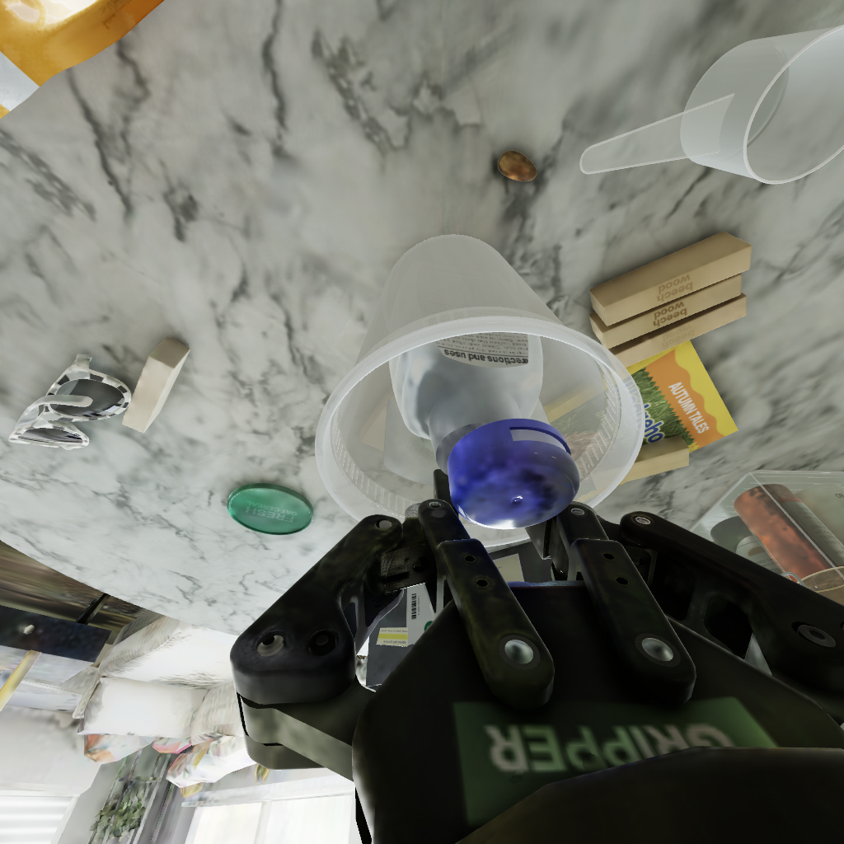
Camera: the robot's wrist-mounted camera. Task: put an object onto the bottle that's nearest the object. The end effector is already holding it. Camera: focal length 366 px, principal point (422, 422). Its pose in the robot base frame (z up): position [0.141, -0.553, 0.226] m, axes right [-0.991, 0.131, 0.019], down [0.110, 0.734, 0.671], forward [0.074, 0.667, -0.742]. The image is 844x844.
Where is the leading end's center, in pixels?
(506, 461)
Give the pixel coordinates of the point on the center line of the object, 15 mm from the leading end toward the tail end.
(516, 498)
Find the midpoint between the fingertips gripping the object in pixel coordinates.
(481, 487)
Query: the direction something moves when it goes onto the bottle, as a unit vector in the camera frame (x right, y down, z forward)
[-0.02, -0.67, 0.74]
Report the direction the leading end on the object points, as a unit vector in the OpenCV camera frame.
[-0.03, -0.68, 0.73]
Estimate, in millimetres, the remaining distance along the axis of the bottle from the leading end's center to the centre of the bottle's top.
3 mm
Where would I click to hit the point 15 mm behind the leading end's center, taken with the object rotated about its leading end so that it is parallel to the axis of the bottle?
(515, 498)
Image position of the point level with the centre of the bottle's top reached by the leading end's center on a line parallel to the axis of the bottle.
(504, 454)
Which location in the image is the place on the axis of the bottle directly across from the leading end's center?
(481, 462)
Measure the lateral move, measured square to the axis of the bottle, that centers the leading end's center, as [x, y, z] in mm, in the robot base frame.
[8.5, -0.8, 0.0]
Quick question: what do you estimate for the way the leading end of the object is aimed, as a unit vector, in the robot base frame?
[0.01, -0.02, -1.00]
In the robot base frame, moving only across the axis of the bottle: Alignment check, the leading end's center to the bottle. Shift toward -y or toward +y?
-y
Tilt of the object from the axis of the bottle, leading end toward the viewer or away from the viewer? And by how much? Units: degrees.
toward, 1°
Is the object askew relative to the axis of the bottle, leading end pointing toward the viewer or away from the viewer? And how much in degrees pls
toward, 1°
